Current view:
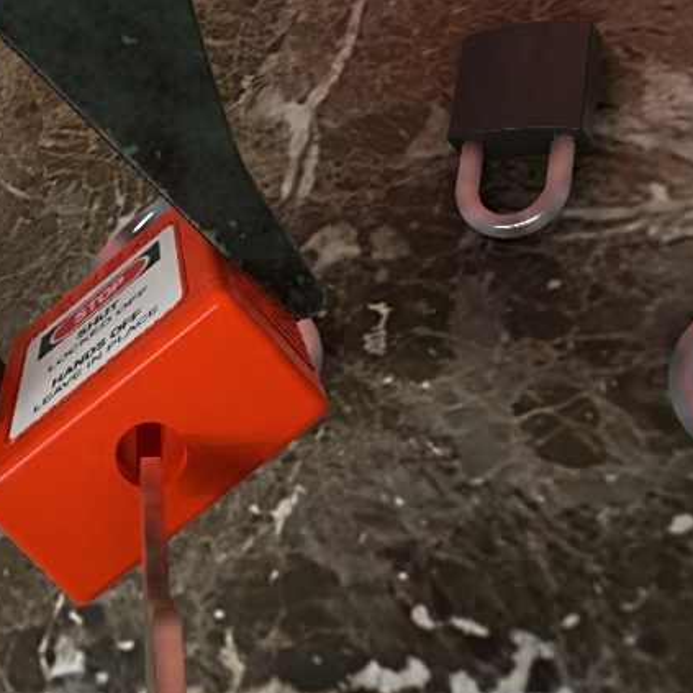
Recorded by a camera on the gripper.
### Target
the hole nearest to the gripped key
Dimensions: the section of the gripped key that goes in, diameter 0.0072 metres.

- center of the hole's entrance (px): (151, 455)
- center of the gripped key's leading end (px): (150, 472)
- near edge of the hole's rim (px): (149, 421)
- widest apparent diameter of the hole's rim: 72 px
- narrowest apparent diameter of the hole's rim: 67 px
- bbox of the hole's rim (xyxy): [114, 422, 187, 489]
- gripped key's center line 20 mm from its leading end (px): (155, 587)
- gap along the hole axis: 4.4 mm
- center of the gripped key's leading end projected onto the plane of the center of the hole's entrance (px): (149, 453)
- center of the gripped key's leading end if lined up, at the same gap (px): (152, 475)

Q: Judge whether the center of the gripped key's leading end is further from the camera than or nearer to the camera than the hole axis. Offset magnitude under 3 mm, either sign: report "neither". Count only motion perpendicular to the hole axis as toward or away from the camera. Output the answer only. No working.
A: neither

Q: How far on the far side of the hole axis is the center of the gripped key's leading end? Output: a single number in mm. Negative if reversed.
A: -0.3

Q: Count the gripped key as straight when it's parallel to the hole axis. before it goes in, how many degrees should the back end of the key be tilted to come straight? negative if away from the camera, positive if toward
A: +2.1°

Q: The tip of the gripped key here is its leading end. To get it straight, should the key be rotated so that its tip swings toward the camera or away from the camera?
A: Away from the camera
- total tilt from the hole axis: 2.1 deg
